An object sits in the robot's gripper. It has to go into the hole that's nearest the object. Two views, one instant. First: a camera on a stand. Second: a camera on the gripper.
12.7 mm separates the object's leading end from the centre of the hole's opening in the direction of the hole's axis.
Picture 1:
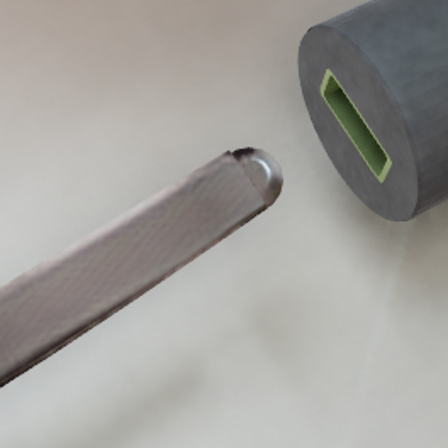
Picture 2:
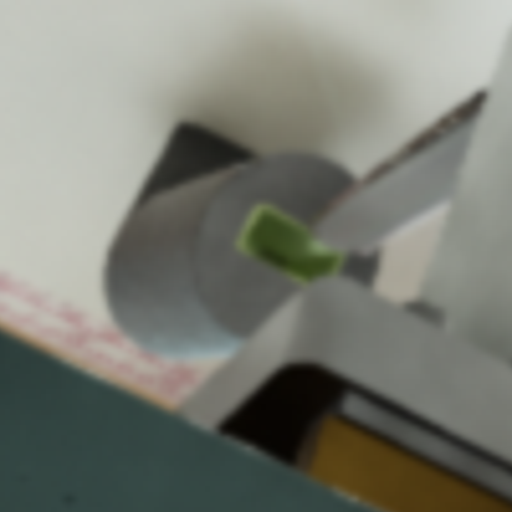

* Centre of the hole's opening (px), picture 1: (354, 125)
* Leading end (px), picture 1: (276, 161)
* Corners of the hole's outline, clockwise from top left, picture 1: (330, 72), (388, 158), (378, 178), (323, 95)
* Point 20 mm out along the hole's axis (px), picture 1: (230, 186)
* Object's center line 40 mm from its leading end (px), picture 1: (24, 326)
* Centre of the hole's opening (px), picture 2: (292, 248)
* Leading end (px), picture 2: (324, 245)
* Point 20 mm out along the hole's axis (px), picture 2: (346, 236)
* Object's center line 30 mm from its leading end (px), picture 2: (425, 175)
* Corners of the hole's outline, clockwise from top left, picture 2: (262, 206), (342, 250), (321, 290), (240, 246)
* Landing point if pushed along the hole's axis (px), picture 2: (291, 252)
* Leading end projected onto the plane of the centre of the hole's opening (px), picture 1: (354, 123)
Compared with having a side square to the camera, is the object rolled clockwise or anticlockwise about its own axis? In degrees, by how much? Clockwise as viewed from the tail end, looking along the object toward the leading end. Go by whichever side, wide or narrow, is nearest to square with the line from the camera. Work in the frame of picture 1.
Anticlockwise, 17°
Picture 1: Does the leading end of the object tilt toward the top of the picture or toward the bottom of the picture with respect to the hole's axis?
Up
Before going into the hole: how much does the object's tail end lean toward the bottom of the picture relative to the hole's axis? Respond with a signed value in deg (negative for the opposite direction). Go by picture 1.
7
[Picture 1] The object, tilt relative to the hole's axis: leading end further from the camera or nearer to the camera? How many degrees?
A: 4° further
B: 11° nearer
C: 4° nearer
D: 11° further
B
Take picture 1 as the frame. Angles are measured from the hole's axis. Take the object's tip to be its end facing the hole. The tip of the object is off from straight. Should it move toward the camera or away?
away
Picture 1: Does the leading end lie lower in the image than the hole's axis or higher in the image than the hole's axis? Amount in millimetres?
Higher, 0.3 mm
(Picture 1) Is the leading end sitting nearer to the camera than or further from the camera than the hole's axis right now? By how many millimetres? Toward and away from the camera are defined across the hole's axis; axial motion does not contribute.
Nearer, 0.5 mm
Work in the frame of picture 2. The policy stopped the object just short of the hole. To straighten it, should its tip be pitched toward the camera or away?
Its tip should be pitched away from the camera.
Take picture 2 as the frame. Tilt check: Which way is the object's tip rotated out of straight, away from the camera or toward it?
The tip is rotated 5° toward the camera.
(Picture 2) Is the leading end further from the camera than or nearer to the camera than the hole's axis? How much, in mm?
Nearer, 0.2 mm
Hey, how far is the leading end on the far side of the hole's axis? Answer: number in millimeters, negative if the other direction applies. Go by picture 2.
-0.2
